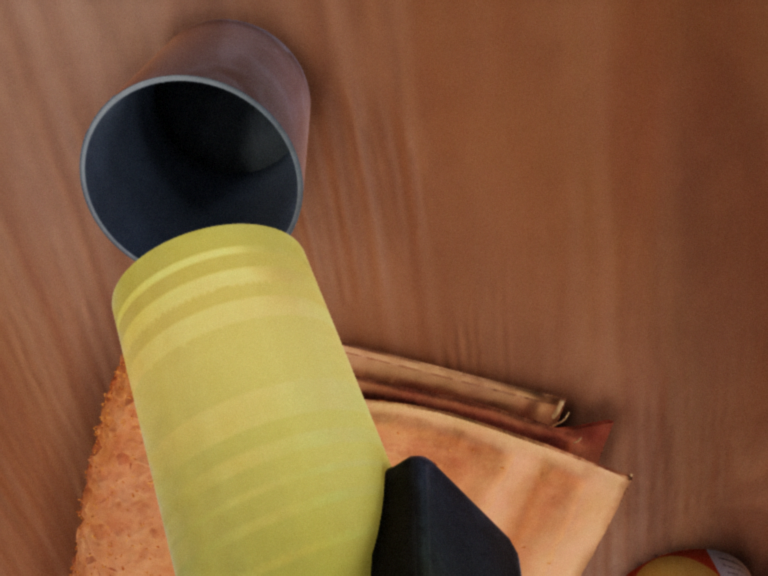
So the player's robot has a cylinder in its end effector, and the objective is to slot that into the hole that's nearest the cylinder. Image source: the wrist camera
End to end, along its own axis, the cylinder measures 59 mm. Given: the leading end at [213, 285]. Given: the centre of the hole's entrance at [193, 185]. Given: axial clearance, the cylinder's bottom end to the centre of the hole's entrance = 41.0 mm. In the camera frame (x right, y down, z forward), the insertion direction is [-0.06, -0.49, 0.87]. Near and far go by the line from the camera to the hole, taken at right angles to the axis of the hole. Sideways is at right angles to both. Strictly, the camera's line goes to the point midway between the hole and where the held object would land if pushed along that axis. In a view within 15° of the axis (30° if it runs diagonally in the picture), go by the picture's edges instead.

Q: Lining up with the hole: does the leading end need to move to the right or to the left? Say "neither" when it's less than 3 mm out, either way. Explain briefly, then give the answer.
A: Leading end at [213, 285], hole at [193, 185]
Gap along the axis ≈ 41.0 mm
Pushed straight in, it lands at [243, 185]
Its miss has a component of 46.6 px to the right
Scale that way ≈ 5.16 px/mm
Offset = 46.6 / 5.16 = 9.0 mm
Final answer: Left
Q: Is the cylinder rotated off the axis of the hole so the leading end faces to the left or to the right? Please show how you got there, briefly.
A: Leading end at [213, 285]
30 mm back along its center line: [271, 466]
If it were straight, that would be at [175, 412]
The difference has a component of 117.5 px to the right
At about 8.03 px/mm, that's 117.5 / 8.03 = 14.6 mm
Its tail end leans asin(14.6 / 30) = 29° that way, so its leading end points to the left
Final answer: Left
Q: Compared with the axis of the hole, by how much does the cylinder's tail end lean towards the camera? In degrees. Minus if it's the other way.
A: -19
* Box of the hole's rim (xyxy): [86, 82, 297, 275]
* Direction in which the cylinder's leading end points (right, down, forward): [-0.37, -0.80, 0.47]
